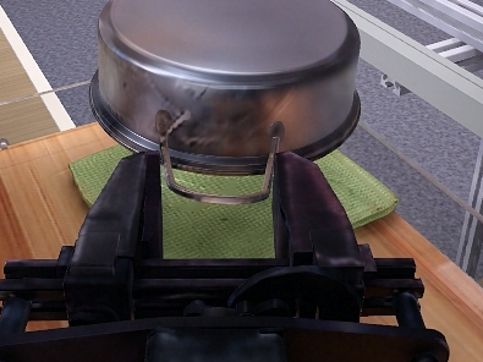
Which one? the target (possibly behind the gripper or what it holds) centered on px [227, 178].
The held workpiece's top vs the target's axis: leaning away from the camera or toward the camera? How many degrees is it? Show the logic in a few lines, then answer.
Leading end at (225, 92)
20 mm back along its center line: (229, 42)
If it were straight, that would be at (223, 42)
The difference has a component of 0.4 px toward the camera
At about 1.29 px/mm, that's 0.4 / 1.29 = 0.3 mm
Its top leans asin(0.3 / 20) = 1° that way, so its leading end points away from the camera
Answer: toward, 1 degree
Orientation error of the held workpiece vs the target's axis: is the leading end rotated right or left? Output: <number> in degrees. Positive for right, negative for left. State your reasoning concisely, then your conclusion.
Leading end at (225, 92)
20 mm back along its center line: (229, 42)
If it were straight, that would be at (223, 42)
The difference has a component of 5.3 px right
At about 2.91 px/mm, that's 5.3 / 2.91 = 1.8 mm
Its top leans asin(1.8 / 20) = 5° that way, so its leading end points left
Answer: -5
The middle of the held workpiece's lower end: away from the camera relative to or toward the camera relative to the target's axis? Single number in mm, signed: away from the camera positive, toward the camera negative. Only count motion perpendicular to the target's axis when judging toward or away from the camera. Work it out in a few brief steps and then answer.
Leading end at (225, 92), target at (227, 178)
Gap along the axis ≈ 51.6 mm
Pushed straight on, it lands at (229, 203)
Its miss has a component of 25.2 px toward the camera
Scale that way ≈ 1.52 px/mm
Offset = 25.2 / 1.52 = 16.6 mm
Answer: -16.6
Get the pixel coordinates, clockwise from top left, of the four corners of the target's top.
(59, 161), (264, 90), (407, 195), (170, 313)
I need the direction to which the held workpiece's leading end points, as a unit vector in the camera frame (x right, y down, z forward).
[-0.09, 0.83, 0.55]
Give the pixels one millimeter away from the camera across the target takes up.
1.4
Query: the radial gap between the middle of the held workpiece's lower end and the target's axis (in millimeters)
16.7 mm
